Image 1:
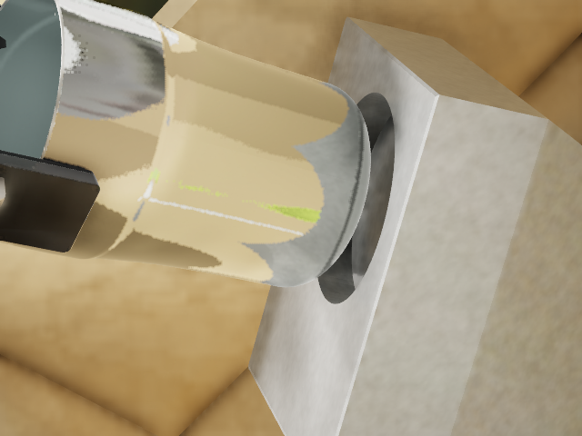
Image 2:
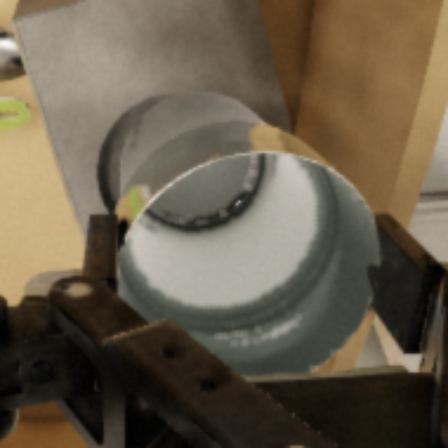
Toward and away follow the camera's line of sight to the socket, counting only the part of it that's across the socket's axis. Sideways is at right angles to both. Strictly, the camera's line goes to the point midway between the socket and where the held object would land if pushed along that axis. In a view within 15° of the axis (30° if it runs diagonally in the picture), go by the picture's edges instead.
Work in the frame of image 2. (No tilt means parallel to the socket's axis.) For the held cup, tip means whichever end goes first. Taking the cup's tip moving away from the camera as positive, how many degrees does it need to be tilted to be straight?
-5°
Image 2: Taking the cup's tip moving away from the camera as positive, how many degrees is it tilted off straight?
5°
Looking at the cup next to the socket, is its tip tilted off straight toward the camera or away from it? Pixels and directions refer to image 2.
Its tip is tilted off away from the camera.
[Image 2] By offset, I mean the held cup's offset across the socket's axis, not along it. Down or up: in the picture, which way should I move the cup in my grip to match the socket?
down
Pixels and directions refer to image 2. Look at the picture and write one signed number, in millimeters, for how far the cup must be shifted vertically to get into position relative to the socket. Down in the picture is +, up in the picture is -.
+6.7 mm
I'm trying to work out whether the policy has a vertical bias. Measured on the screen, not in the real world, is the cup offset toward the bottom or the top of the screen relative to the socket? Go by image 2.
Top
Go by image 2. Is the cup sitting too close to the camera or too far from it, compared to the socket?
Too far
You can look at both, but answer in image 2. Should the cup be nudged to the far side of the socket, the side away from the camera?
No
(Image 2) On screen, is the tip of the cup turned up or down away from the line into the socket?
up
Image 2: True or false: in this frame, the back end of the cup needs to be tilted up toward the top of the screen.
True
